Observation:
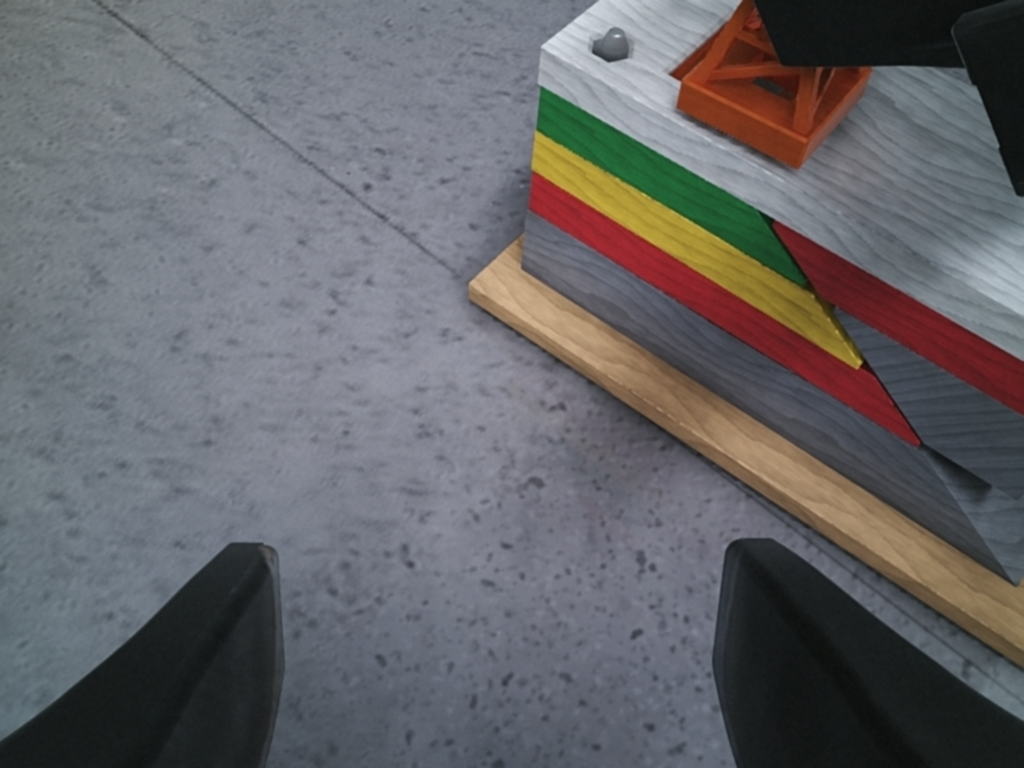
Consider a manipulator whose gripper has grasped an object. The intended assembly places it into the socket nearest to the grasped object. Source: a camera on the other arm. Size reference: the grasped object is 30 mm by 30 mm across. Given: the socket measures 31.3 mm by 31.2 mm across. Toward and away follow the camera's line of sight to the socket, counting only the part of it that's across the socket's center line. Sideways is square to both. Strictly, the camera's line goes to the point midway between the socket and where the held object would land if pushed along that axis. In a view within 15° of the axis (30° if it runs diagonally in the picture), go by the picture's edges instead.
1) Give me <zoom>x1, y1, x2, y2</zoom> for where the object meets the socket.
<zoom>580, 0, 1020, 440</zoom>
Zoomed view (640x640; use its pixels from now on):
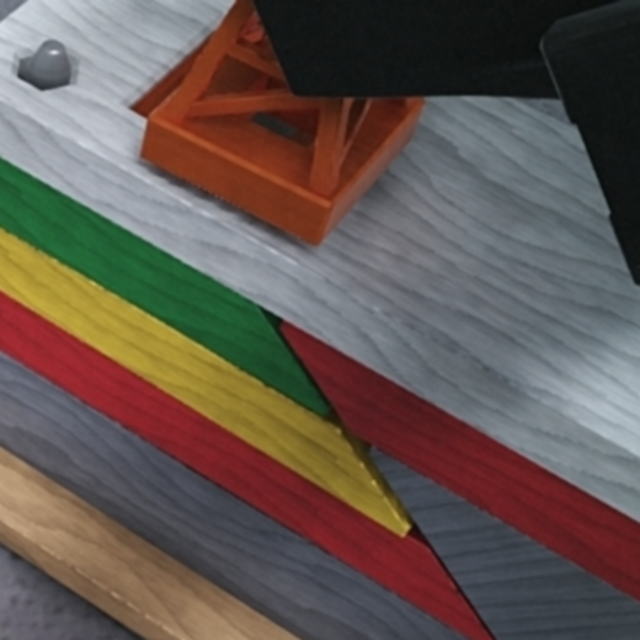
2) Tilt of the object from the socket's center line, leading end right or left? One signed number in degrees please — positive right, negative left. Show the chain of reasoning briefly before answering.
Leading end at [275, 151]
10 mm back along its center line: [292, 96]
If it were straight, that would be at [294, 96]
The difference has a component of 2.2 px left
At about 7.05 px/mm, that's 2.2 / 7.05 = 0.3 mm
Its top leans asin(0.3 / 10) = 2° that way, so its leading end points right
Answer: +2
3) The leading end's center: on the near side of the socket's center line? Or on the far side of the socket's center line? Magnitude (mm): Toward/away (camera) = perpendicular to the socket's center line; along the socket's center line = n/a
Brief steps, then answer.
Leading end at [275, 151], socket at [264, 99]
Gap along the axis ≈ 2.0 mm
Pushed straight in, it lands at [271, 162]
Its miss has a component of 57.9 px to the near side
Scale that way ≈ 4.23 px/mm
Offset = 57.9 / 4.23 = 13.7 mm
Answer: near side, 13.7 mm
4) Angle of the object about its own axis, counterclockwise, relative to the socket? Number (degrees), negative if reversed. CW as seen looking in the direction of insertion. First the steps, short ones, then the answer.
Across its leading end, its midline runs from [188, 109] to [364, 195]
Matched to the socket, that would run from [189, 108] to [364, 195]
So it's rolled about 1° counterclockwise
Answer: +1
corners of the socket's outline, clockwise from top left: [123, 104], [229, 8], [402, 95], [302, 201]
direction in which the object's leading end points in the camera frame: [-0.03, 0.57, 0.82]
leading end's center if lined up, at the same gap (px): [267, 89]
